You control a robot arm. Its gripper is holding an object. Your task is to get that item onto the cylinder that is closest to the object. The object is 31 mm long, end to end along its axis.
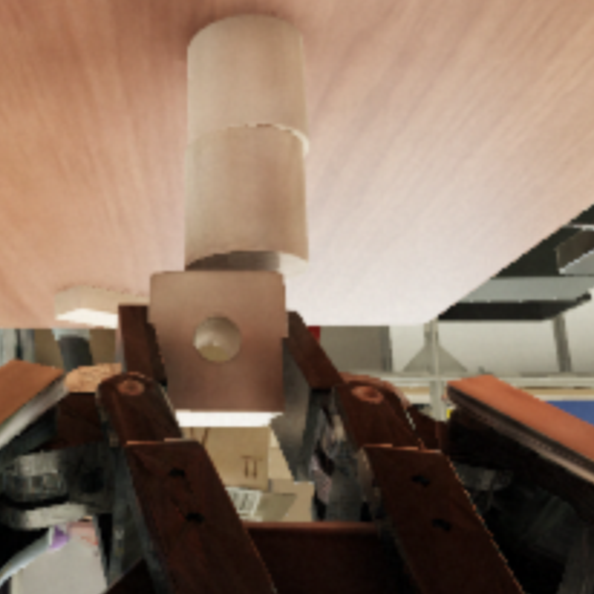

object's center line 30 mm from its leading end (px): [214, 418]
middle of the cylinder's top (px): [246, 270]
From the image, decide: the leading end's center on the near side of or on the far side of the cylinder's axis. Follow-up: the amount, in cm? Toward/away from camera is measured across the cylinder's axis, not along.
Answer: Hard to tell from this view: somewhere between 0.80 cm to the near side and 0.30 cm to the far side. I'd look again from closer, or from another side.
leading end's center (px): [212, 288]
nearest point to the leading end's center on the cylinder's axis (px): [246, 287]
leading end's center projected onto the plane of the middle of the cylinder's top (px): [211, 271]
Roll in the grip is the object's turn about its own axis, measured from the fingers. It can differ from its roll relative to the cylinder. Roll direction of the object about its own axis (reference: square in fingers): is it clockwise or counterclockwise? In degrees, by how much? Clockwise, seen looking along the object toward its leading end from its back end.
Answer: counterclockwise, 7°
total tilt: 1°
